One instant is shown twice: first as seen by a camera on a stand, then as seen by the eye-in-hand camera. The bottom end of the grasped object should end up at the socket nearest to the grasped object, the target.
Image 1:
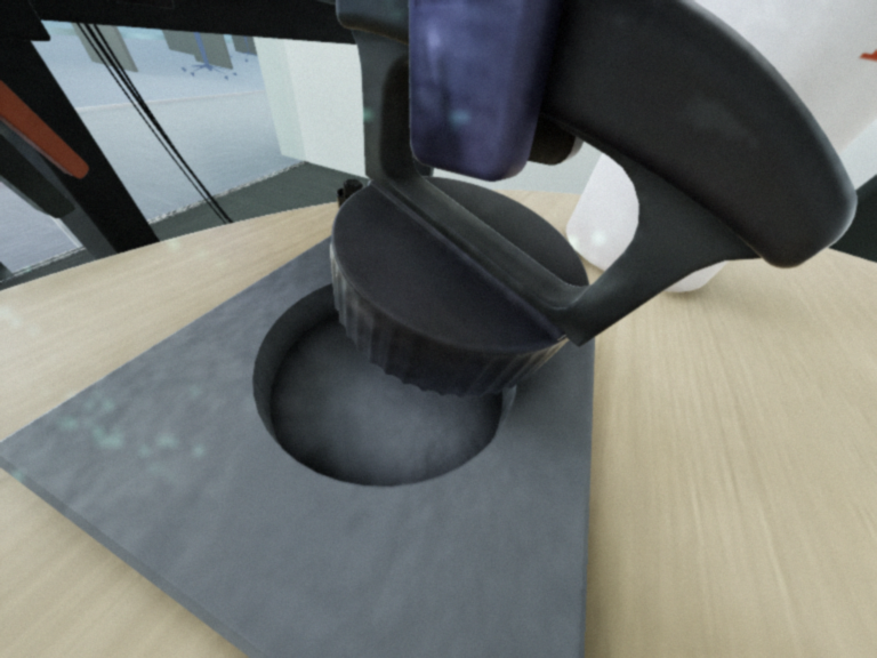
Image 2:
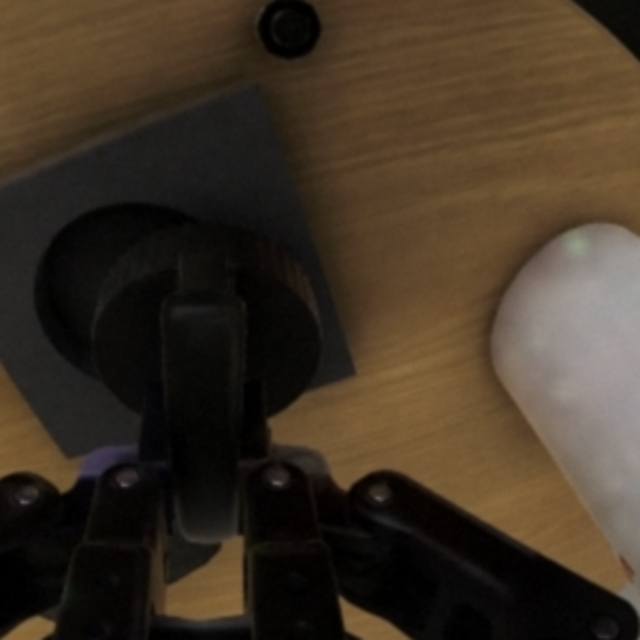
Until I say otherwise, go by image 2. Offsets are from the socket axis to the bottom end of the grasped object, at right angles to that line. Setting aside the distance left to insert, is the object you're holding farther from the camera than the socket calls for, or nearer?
Nearer

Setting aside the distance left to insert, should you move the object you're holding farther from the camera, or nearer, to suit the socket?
Farther

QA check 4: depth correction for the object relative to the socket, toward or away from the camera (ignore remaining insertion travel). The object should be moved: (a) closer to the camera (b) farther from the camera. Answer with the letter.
b

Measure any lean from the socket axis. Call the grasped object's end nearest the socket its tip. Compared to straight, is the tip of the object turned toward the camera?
Yes

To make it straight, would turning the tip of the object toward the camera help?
No

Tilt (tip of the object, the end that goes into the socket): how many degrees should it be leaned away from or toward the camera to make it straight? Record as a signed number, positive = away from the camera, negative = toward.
7.7°

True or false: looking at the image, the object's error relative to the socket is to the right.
True
